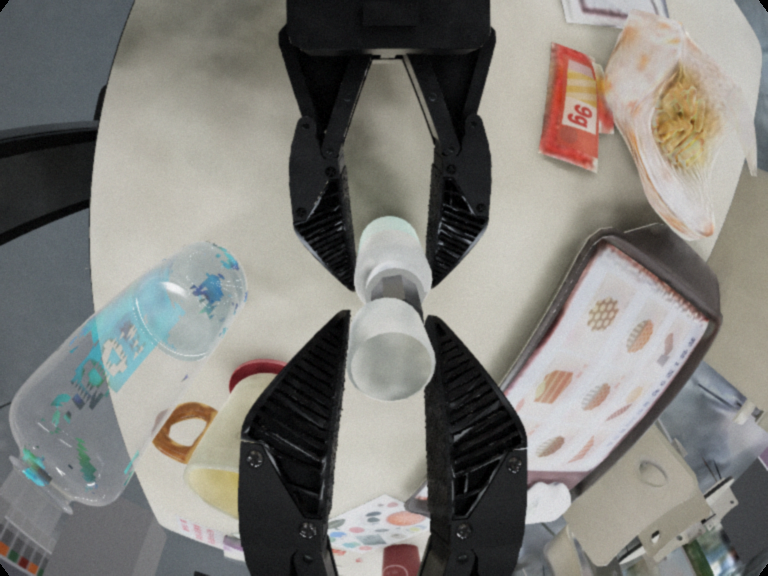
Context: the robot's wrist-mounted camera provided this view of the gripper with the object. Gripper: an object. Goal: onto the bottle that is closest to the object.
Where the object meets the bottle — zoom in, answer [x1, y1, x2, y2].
[310, 250, 470, 410]
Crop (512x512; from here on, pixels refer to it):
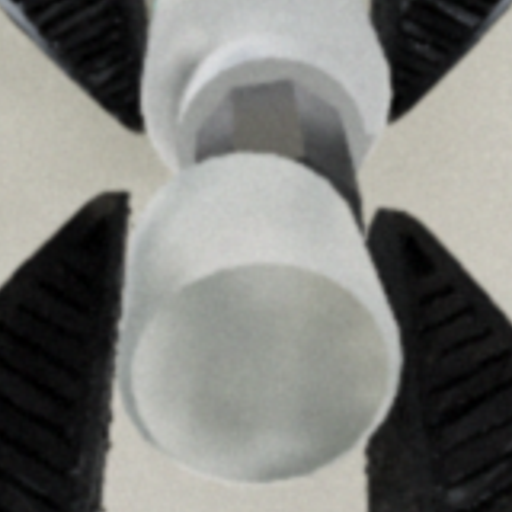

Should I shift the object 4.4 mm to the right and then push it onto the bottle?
Not yet. Tilt the object's back end 2.0° to the left and 8.2° further from the camera, pivoting on its leading end. Then make that move, and push it straight on.

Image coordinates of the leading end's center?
(246, 263)

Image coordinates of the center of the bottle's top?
(281, 235)

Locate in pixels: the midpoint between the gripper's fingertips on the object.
(252, 209)

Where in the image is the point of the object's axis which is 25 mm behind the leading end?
(260, 372)

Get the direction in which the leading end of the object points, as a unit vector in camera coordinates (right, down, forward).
[-0.04, -0.29, 0.96]

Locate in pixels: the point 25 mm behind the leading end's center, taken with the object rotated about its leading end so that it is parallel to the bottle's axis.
(253, 403)

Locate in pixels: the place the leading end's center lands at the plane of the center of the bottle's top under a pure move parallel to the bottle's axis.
(244, 235)
